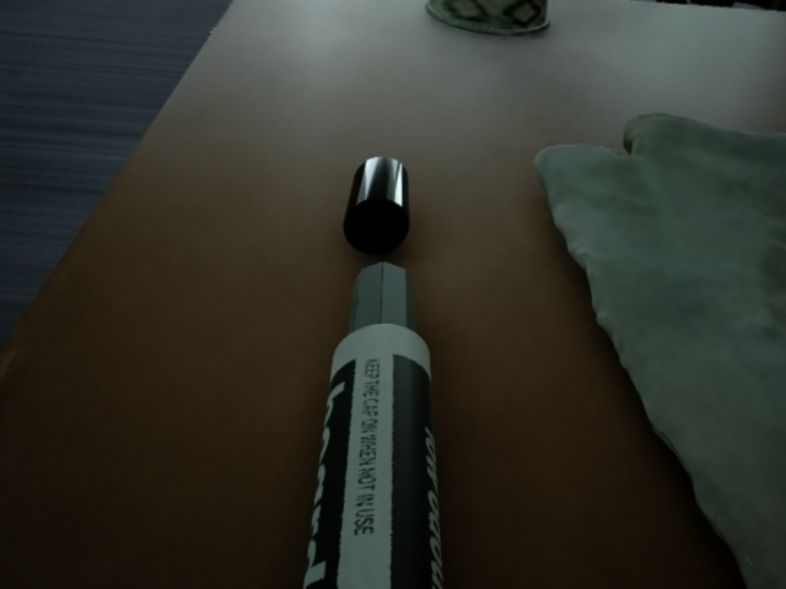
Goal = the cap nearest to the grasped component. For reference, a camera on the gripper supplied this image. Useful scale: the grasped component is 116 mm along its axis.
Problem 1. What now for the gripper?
Tilt the grasped component's tail end 5 deg farther from the camera, pivoting on its leading end. Shift the grasped component 3.1 mm left and 2.0 mm farther from the camera. Then guide it straight in.
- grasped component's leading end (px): (383, 287)
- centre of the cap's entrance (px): (376, 227)
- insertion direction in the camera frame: [0.04, -0.64, 0.77]
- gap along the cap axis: 26.6 mm
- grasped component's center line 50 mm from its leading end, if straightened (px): (369, 484)
